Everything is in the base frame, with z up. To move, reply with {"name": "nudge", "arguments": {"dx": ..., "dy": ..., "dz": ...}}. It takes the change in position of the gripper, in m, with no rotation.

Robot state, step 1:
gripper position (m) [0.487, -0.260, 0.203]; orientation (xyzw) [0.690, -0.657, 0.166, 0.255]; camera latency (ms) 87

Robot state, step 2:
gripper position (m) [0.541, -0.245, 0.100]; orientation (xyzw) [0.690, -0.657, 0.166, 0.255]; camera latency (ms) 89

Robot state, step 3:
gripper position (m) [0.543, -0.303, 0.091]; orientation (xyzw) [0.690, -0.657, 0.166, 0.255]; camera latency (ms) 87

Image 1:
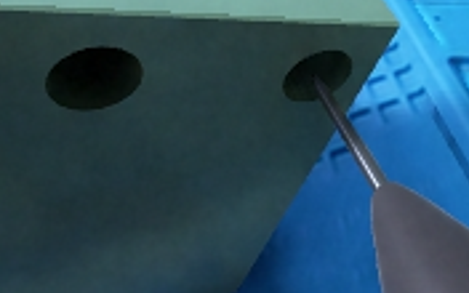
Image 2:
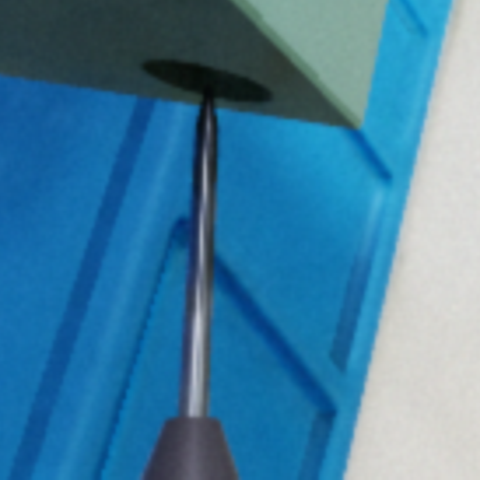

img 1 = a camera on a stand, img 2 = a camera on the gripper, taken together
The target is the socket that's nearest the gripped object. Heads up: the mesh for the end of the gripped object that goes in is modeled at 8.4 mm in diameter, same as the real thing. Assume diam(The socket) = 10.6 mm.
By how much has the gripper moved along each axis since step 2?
[0.002, -0.058, -0.009]
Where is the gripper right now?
[0.543, -0.303, 0.091]
